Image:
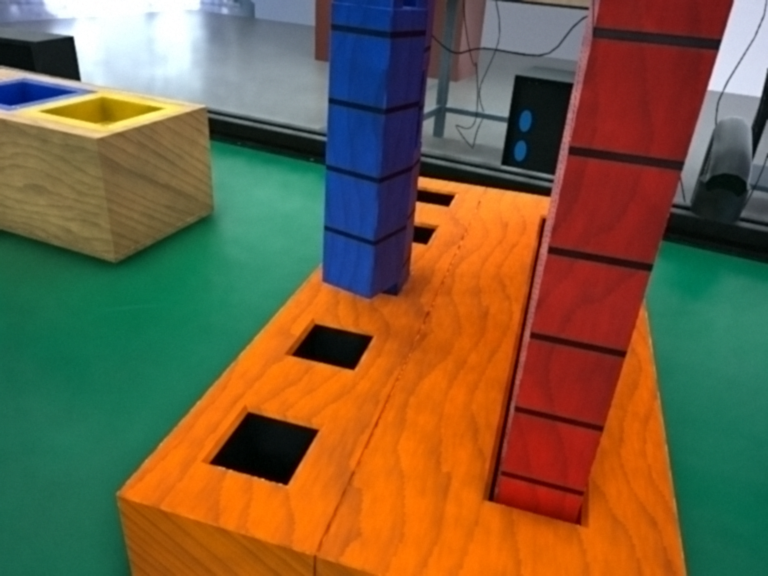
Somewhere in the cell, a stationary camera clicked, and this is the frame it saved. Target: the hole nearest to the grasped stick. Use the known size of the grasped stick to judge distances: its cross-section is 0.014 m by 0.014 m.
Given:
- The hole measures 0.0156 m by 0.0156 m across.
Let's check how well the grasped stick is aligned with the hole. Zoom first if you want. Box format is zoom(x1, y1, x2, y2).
zoom(120, 40, 510, 430)
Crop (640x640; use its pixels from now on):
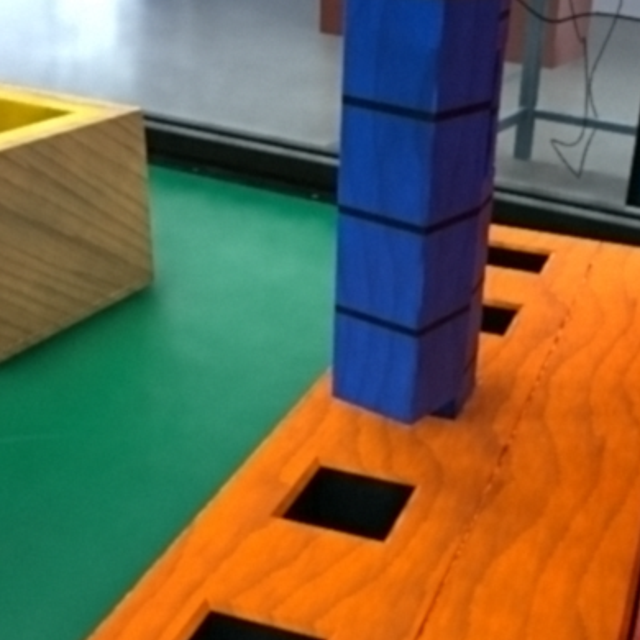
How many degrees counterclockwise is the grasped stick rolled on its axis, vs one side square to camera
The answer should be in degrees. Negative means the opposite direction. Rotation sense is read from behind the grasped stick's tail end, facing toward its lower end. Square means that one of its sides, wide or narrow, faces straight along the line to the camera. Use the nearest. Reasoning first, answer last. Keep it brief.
Across its lower end, its midline runs from [358, 382] to [437, 410]
Square to the camera, that would run from [349, 392] to [445, 399]
So it's rolled about 33° clockwise
So: -33
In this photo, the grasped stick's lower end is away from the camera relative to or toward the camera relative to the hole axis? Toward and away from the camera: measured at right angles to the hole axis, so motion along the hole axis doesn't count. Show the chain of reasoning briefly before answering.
Lower end at [397, 396], hole at [350, 496]
Gap along the axis ≈ 12.5 mm
Pushed straight in, it lands at [393, 468]
Its miss has a component of 30.2 px away from the camera
Scale that way ≈ 3.7 px/mm
Offset = 30.2 / 3.7 = 8.2 mm
So: Away
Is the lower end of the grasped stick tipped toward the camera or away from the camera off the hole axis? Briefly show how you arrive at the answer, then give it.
If it were straight, the grasped stick would be seen about 62° from end-on
It's seen about 64° from end-on
Its tail end leans 64 - 62 = 2° away from the camera, so its lower end points toward the camera
So: Toward
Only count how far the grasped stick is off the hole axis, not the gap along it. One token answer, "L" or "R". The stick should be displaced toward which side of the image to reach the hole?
L
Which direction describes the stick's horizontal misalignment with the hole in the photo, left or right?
Right
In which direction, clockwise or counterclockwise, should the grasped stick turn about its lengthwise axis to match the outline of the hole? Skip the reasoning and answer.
Counterclockwise
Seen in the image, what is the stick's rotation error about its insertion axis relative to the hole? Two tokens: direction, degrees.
clockwise 16
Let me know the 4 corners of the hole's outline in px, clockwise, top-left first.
[319, 457], [421, 479], [386, 540], [274, 515]
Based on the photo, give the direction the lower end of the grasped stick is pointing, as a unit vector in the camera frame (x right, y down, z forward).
[-0.08, 0.89, 0.45]
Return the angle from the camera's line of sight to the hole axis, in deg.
56 degrees
